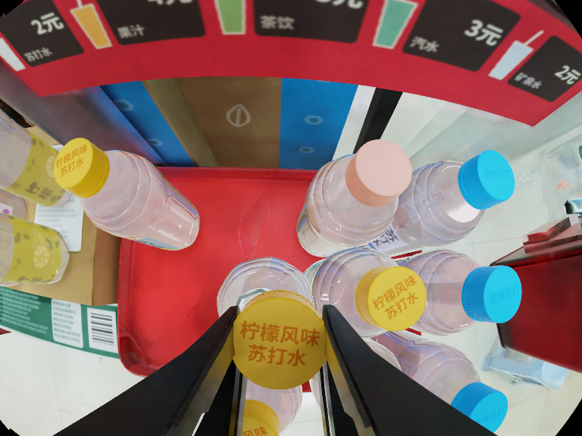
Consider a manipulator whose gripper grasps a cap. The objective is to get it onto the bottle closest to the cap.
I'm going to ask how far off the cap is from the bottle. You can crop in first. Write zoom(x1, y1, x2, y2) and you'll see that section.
zoom(210, 256, 390, 436)
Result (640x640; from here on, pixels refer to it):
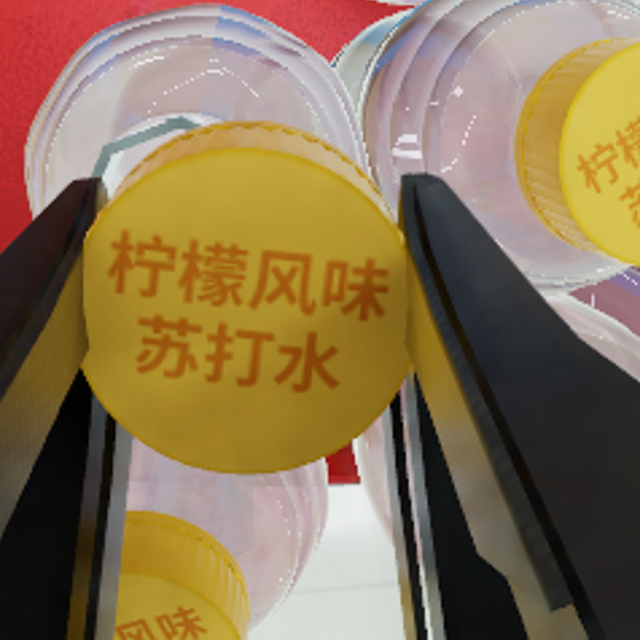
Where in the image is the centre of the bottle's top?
[180, 222]
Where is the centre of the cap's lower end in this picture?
[247, 271]
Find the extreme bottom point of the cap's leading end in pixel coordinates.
[248, 412]
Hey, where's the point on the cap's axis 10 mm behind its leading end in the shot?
[245, 295]
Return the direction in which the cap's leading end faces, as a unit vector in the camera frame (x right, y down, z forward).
[-0.02, 0.16, 0.99]
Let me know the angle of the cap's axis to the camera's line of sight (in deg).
13
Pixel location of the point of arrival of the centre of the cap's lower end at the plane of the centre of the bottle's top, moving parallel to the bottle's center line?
[245, 240]
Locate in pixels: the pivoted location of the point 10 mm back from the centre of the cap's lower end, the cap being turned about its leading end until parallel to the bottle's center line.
[249, 290]
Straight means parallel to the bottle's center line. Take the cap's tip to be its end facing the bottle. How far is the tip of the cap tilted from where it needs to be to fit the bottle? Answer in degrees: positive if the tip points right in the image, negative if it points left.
+2°
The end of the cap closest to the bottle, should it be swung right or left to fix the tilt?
It should be swung left.
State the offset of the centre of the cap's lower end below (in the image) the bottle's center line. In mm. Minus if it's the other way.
2.2
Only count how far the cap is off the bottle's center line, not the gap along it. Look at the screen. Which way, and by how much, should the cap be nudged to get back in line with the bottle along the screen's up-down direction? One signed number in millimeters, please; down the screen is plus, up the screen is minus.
-2.2 mm
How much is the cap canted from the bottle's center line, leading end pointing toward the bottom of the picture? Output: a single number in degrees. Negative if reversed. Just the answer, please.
-2
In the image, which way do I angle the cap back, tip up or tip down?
Tip down
